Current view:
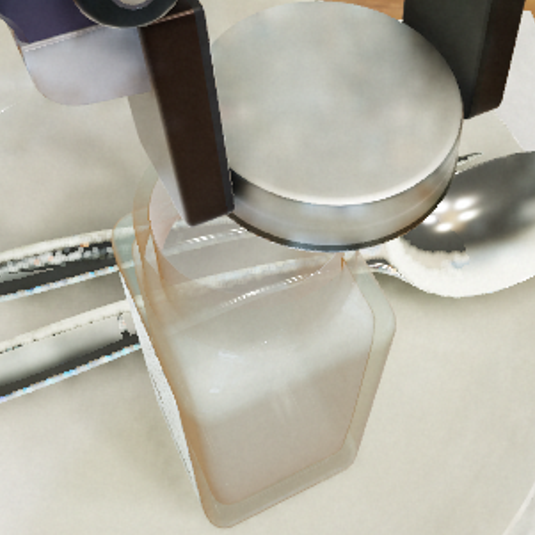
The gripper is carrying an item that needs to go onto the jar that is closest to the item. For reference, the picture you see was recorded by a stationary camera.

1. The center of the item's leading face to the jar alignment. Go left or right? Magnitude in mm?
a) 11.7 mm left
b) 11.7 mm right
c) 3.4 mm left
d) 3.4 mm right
a
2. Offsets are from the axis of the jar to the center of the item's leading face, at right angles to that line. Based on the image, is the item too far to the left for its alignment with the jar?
No
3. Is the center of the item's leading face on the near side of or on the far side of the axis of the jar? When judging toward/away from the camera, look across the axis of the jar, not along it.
far side
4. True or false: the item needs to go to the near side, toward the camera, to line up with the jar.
True
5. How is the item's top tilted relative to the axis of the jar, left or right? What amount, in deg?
0 degrees
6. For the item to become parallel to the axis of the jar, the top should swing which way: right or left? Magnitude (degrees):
0 degrees
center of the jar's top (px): (250, 206)
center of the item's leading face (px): (325, 139)
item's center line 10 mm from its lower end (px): (329, 99)
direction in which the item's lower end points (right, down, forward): [-0.12, 0.54, 0.83]
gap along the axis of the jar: 6.3 mm
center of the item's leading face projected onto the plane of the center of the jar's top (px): (323, 163)
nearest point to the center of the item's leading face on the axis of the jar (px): (250, 183)
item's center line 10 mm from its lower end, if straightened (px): (329, 99)
